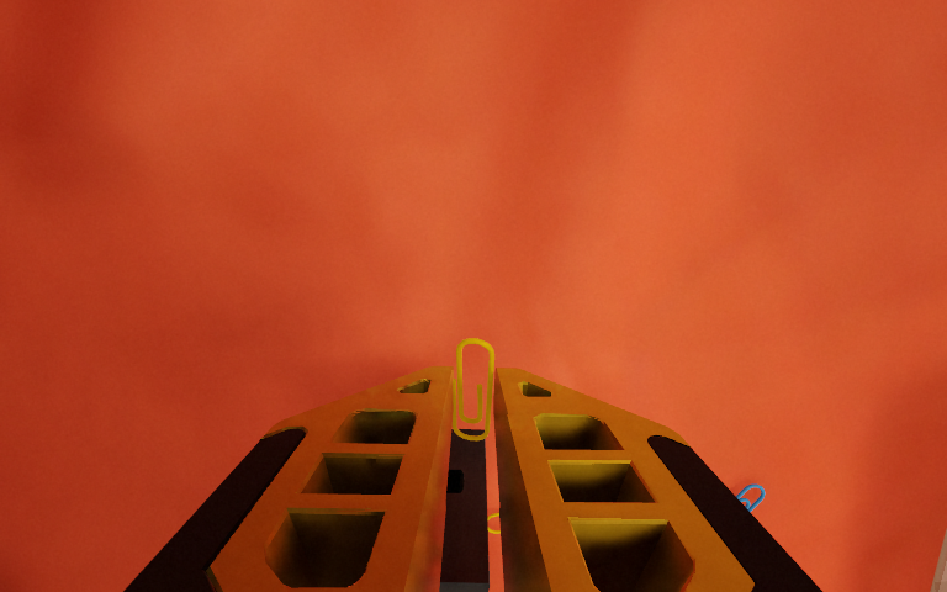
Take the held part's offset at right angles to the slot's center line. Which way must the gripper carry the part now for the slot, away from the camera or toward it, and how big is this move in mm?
Toward the camera, 2.6 mm.

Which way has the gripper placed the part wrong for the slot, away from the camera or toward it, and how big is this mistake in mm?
Away from the camera, 2.6 mm.

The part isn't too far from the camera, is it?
Yes, it is.

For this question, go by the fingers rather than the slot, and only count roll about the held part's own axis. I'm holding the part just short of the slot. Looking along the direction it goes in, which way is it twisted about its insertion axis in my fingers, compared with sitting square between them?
Clockwise

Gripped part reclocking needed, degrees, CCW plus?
+10°

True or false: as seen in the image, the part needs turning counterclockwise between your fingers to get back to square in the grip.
True

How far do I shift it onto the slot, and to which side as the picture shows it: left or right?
7.7 mm to the left

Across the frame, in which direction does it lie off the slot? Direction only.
right

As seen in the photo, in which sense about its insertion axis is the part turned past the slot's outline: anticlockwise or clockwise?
clockwise

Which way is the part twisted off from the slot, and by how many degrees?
Clockwise, 10°

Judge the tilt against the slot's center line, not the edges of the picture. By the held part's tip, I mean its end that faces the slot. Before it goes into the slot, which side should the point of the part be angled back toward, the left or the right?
It should be angled back toward the left.
